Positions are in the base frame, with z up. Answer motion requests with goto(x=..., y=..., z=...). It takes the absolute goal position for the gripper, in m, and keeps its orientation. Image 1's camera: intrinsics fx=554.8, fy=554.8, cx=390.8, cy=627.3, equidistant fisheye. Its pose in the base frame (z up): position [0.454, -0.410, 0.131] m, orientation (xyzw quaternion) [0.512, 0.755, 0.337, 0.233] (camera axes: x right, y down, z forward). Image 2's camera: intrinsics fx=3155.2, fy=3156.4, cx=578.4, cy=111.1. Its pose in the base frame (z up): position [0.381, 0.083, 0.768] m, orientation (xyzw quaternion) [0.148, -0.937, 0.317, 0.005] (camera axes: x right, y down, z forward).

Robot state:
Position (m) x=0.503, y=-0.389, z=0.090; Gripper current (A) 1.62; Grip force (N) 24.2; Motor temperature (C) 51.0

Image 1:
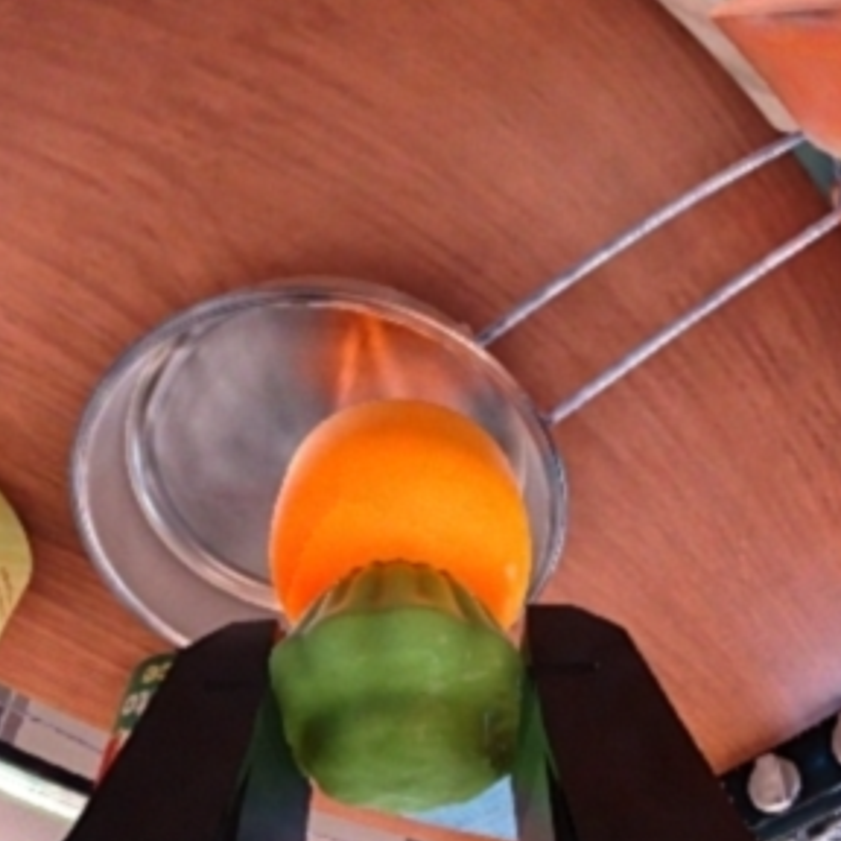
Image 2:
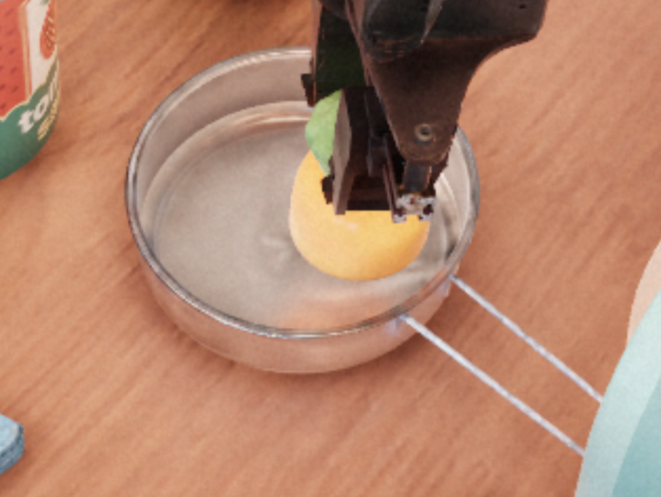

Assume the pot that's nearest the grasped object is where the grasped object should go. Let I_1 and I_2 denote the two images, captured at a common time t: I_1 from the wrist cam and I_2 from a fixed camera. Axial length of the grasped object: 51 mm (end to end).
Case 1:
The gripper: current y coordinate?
-0.389 m
